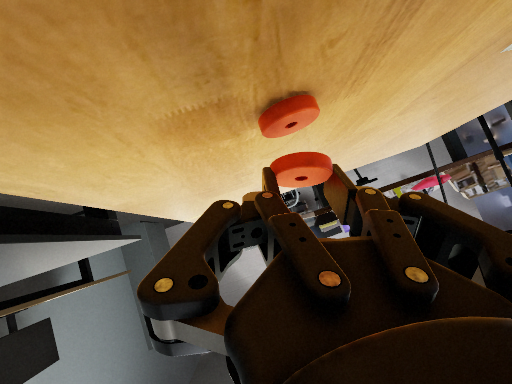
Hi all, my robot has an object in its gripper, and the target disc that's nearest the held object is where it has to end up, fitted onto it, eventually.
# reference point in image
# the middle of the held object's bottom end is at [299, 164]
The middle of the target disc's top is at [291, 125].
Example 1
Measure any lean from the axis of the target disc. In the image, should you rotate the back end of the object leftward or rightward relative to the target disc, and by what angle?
Rightward, 13.3°
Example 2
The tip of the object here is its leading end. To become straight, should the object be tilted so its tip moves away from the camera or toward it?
It should be tilted so its tip moves toward the camera.
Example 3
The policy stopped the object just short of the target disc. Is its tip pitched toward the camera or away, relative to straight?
Its tip is pitched away from the camera.
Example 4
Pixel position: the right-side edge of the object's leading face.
[331, 159]
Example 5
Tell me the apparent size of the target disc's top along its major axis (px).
62 px
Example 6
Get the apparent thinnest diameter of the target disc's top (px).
19 px
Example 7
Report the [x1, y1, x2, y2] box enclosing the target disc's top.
[262, 108, 320, 139]
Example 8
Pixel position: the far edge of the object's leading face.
[302, 174]
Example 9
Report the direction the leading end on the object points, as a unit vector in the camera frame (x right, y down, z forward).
[-0.05, -0.96, 0.29]
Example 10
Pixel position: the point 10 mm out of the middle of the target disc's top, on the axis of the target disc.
[297, 140]
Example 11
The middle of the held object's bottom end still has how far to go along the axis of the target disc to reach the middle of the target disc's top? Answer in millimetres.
23.9 mm
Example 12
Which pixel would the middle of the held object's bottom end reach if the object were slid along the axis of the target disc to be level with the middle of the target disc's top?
[286, 128]
